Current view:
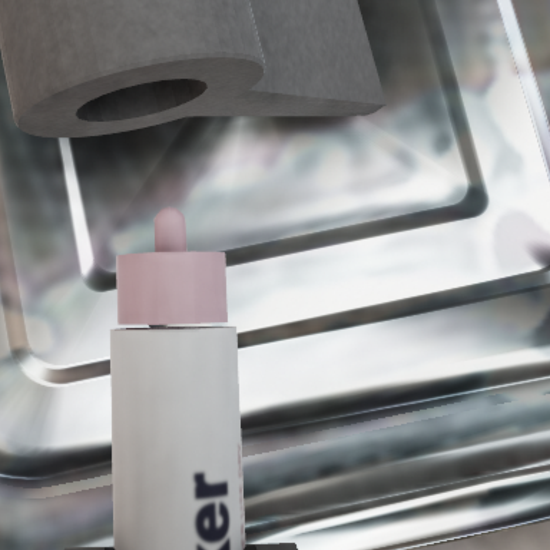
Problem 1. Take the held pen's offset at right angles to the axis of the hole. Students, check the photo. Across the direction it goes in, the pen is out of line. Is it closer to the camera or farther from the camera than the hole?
Closer
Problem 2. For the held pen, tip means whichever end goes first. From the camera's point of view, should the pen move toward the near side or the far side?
Toward the far side.
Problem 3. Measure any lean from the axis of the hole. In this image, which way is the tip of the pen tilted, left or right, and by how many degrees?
Right, 10.9 degrees
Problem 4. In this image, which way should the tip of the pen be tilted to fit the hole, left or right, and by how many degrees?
Left, 10.9 degrees
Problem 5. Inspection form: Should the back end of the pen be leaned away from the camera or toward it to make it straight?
The back end should be leaned 1.6° toward the camera.
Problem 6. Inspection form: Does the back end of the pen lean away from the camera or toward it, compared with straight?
The back end leans 1.6° away from the camera.
